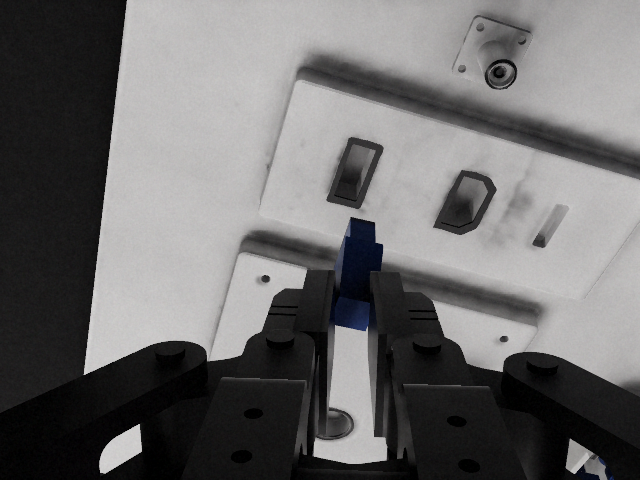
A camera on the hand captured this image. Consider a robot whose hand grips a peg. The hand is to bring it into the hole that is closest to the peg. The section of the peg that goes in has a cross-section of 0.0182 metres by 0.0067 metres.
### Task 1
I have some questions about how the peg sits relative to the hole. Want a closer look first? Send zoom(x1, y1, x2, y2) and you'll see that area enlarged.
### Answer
zoom(210, 60, 470, 320)
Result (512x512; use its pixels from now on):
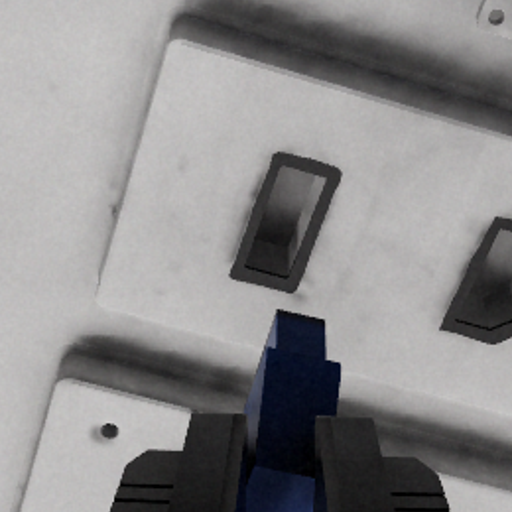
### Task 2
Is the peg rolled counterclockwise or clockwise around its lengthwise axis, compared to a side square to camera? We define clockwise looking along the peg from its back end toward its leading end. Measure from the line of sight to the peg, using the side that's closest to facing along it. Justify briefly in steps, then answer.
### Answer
Across its leading end, its midline runs from (259, 360) to (306, 370)
Square to the camera, that would run from (258, 365) to (307, 366)
So it's rolled about 14° clockwise
Answer: Clockwise
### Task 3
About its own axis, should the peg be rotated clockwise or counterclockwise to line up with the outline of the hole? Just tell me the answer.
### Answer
Clockwise
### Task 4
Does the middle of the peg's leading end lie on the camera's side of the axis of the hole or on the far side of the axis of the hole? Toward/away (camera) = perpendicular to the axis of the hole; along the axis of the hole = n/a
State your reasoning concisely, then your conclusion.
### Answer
Leading end at (283, 365), hole at (284, 224)
Gap along the axis ≈ 32.9 mm
Pushed straight in, it lands at (283, 240)
Its miss has a component of 16.6 px away from the camera
Scale that way ≈ 5.51 px/mm
Offset = 16.6 / 5.51 = 3.0 mm
Answer: Far side
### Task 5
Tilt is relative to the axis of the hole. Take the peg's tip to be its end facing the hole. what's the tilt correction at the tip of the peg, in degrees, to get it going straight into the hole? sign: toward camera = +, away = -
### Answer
-3°
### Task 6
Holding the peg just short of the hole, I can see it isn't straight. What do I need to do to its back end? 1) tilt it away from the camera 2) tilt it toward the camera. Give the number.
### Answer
2
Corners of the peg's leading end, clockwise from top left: (277, 308), (325, 319), (289, 418), (243, 408)
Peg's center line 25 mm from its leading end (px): (280, 495)
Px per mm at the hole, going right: 6.4
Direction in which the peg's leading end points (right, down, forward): [0.05, -0.63, 0.78]
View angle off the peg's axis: 39 degrees
